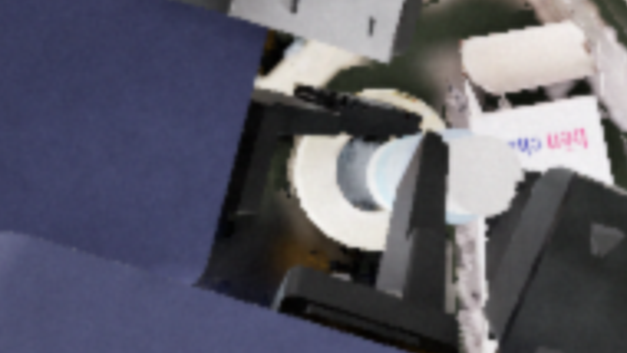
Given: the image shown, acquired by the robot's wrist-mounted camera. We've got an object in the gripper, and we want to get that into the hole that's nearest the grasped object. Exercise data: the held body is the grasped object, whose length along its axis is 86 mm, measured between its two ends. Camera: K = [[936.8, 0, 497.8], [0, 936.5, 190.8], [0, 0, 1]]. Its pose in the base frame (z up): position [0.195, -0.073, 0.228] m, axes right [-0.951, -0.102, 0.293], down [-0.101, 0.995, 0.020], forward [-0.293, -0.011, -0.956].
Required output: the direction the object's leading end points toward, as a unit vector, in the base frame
[0.00, 0.01, -1.00]
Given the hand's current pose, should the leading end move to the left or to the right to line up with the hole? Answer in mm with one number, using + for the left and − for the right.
4.6
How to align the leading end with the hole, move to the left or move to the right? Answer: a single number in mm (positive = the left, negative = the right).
4.6
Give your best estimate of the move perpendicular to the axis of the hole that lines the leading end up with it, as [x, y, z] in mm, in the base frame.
[4.8, -1.6, 0.0]
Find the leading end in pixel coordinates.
[402, 176]
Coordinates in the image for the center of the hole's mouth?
[379, 169]
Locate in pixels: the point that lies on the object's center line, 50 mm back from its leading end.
[443, 175]
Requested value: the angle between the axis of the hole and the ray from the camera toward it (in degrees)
9.8°
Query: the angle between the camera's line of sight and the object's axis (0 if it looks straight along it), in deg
11.2°
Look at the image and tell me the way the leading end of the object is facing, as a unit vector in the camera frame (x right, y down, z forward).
[-0.29, -0.01, 0.96]
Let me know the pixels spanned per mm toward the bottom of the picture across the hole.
3.3
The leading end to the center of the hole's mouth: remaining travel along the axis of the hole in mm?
Can't tell exactly from nearly end-on: roughly 5 to 35 mm. A side view would help.
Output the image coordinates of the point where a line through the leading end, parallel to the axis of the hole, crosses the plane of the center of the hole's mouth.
[395, 176]
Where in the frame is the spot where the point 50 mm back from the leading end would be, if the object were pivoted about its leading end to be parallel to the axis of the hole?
[442, 177]
